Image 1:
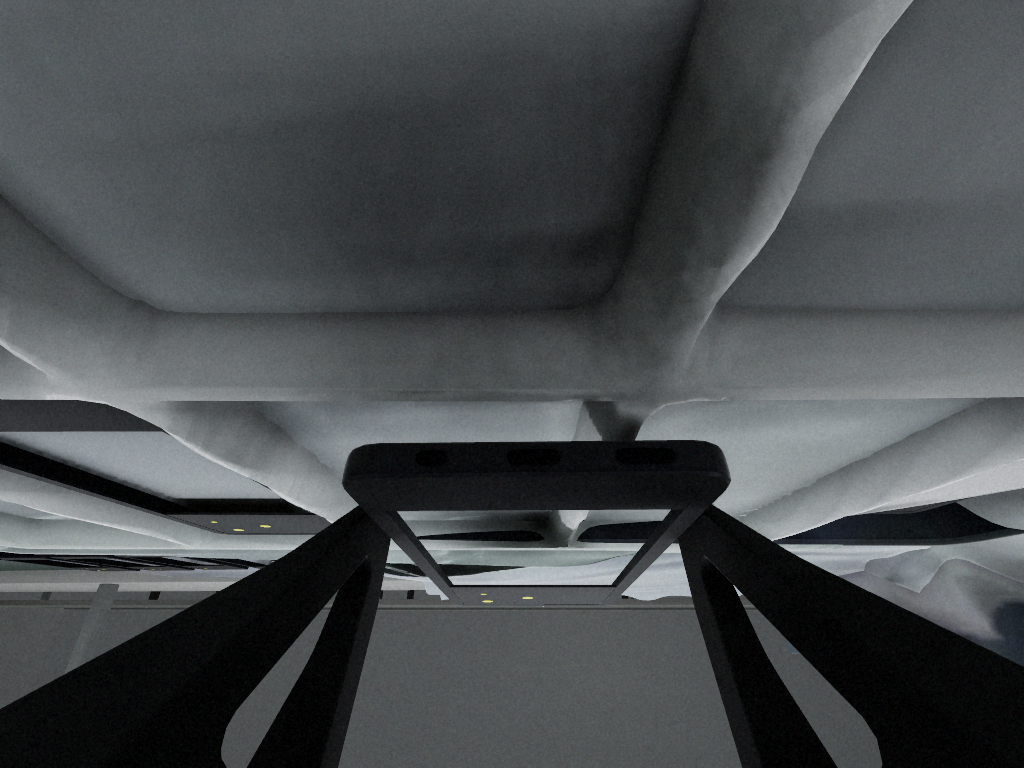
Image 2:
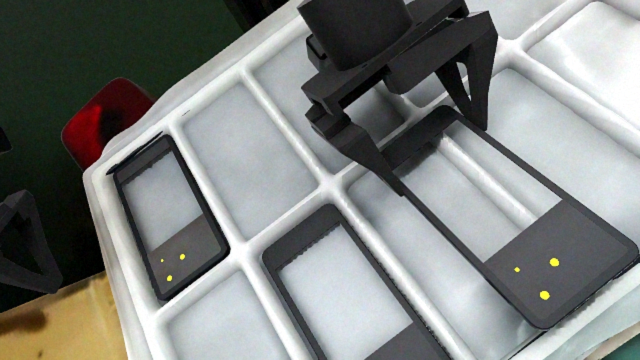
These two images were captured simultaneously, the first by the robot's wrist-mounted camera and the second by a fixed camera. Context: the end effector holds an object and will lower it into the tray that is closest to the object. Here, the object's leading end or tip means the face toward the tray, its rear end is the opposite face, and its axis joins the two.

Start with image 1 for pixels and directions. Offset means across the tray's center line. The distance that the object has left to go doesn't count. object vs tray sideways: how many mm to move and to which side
29.9 mm, left
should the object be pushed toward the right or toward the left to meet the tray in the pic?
toward the left
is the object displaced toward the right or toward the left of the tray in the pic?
toward the right
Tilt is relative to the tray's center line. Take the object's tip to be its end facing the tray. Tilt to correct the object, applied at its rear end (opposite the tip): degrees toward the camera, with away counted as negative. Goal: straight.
-6°
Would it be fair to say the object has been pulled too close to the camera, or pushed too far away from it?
pushed
